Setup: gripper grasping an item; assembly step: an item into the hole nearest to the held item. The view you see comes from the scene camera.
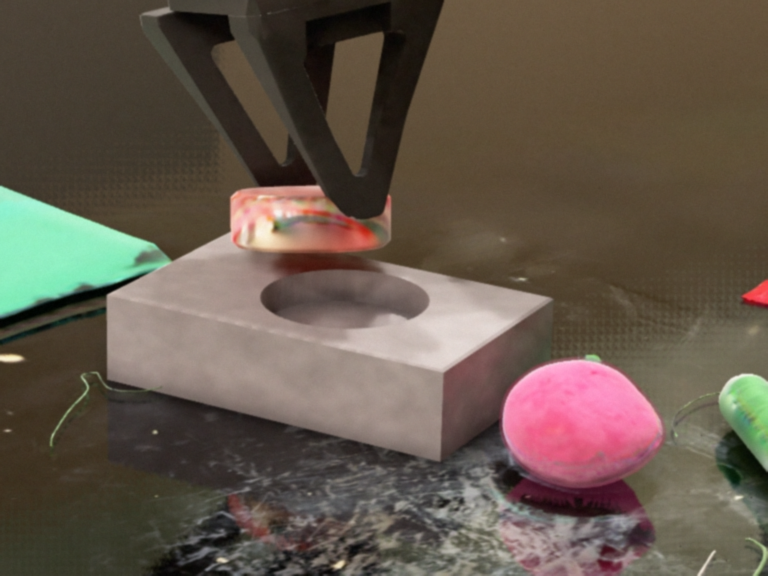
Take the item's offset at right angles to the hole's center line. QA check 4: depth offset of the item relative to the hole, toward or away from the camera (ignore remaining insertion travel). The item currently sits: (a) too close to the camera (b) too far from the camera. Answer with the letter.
b
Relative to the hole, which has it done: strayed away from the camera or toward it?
away
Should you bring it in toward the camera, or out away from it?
In toward the camera
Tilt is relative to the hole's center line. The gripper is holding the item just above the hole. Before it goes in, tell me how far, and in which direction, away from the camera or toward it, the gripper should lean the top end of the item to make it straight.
14 degrees, toward the camera
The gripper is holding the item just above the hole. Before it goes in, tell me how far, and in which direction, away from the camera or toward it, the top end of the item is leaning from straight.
14 degrees, away from the camera
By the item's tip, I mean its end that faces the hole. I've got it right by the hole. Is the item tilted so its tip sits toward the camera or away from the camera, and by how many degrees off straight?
Tip toward the camera, 14°
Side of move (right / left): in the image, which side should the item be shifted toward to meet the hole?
Right
